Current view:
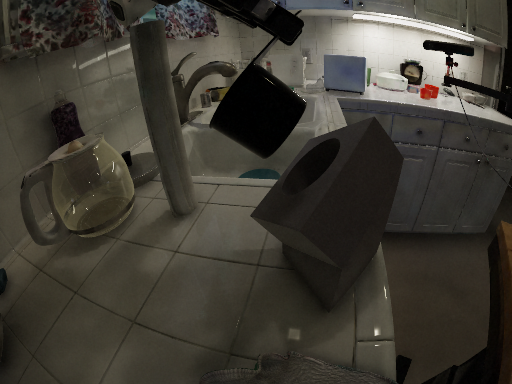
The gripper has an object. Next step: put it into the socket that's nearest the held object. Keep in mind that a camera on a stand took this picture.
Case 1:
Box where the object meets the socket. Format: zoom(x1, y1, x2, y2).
zoom(200, 50, 370, 220)
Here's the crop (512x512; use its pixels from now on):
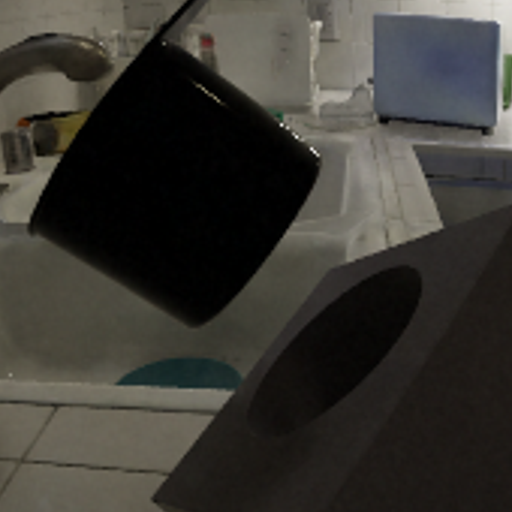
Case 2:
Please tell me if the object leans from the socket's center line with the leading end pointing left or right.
Right
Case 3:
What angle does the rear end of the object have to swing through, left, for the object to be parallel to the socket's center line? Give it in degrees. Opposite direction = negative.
-9
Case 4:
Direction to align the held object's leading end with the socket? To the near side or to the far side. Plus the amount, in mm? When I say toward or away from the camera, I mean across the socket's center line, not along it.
Hard to tell from this view: somewhere between 21 mm to the near side and 8 mm to the near side. I'd look again from closer, or from another side.
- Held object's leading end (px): [258, 243]
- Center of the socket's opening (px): [330, 348]
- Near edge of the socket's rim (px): [360, 383]
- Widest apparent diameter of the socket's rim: 233 px
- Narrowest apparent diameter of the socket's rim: 79 px
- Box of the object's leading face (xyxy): [195, 156, 326, 332]
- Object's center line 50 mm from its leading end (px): [128, 152]
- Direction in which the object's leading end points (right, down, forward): [0.82, 0.54, 0.18]
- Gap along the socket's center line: 38 mm
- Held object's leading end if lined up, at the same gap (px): [246, 263]
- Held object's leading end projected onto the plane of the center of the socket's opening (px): [339, 325]
